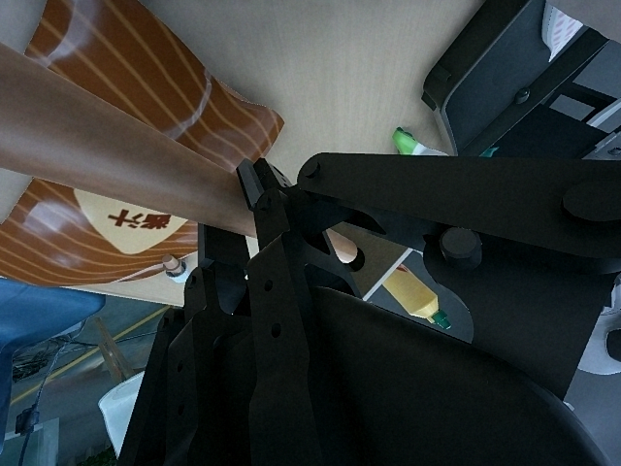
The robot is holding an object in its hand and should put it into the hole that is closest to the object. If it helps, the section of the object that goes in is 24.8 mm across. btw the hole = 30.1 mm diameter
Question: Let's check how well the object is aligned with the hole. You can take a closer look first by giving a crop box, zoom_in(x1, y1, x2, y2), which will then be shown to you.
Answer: zoom_in(310, 200, 410, 300)
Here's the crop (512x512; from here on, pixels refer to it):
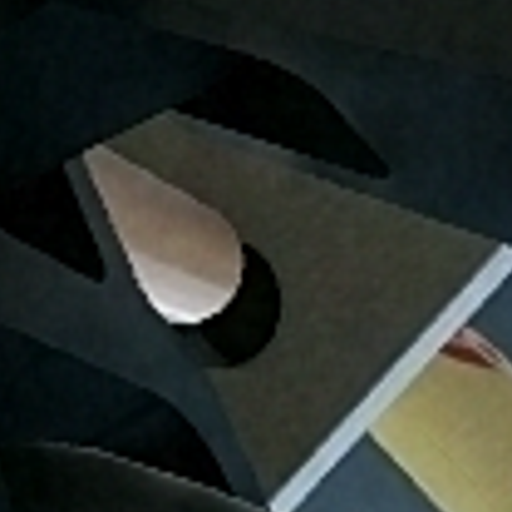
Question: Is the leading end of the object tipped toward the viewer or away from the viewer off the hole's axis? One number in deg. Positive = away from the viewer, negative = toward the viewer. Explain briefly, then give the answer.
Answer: Leading end at [187, 264]
30 mm back along its center line: [128, 239]
If it were straight, that would be at [127, 254]
The difference has a component of 1.1 px away from the viewer
At about 4.97 px/mm, that's 1.1 / 4.97 = 0.2 mm
Its back end leans asin(0.2 / 30) = 0° that way
Final answer: 0
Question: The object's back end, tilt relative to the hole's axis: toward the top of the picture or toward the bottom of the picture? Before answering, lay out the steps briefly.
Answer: Leading end at [187, 264]
30 mm back along its center line: [128, 239]
If it were straight, that would be at [127, 254]
The difference has a component of 15.4 px toward the top of the picture
At about 5.49 px/mm, that's 15.4 / 5.49 = 2.8 mm
Its back end leans asin(2.8 / 30) = 5° that way, so its leading end points toward the bottom of the picture
Final answer: up
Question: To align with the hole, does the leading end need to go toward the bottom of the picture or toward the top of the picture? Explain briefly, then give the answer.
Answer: Leading end at [187, 264], hole at [215, 301]
Gap along the axis ≈ 23.6 mm
Pushed straight in, it lands at [225, 270]
Its miss has a component of 32.5 px toward the top of the picture
Scale that way ≈ 4.45 px/mm
Offset = 32.5 / 4.45 = 7.3 mm
Final answer: down
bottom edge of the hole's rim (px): [209, 368]
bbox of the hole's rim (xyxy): [154, 235, 281, 369]
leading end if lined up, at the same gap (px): [176, 298]
